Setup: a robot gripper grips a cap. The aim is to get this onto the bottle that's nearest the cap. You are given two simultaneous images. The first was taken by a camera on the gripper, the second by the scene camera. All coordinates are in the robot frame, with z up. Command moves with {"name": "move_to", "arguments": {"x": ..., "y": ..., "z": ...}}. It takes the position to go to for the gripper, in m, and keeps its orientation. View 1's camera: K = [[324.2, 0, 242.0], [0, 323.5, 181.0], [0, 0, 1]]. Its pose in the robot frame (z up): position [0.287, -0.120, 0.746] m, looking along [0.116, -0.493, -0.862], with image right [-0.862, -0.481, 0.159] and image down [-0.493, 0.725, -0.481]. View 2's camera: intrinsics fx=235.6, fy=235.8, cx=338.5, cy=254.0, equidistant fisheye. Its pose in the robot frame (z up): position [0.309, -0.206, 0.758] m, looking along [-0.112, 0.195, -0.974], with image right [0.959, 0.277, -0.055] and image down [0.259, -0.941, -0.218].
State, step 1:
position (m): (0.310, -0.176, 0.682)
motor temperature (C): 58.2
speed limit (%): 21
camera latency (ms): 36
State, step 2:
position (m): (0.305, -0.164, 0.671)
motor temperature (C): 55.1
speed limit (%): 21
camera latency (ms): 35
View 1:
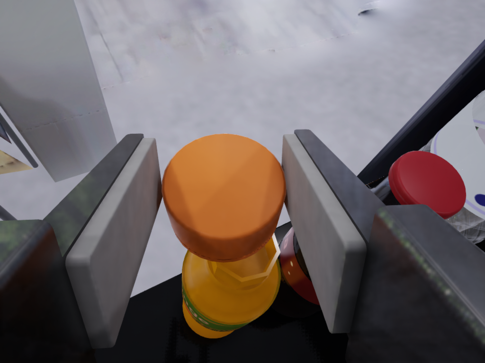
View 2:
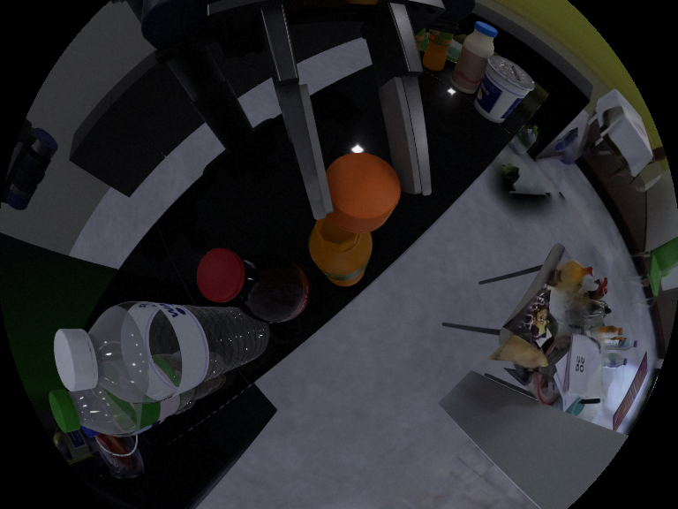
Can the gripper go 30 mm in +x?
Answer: {"name": "move_to", "arguments": {"x": 0.335, "y": -0.164, "z": 0.671}}
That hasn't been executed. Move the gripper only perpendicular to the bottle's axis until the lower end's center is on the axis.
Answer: {"name": "move_to", "arguments": {"x": 0.294, "y": -0.168, "z": 0.671}}
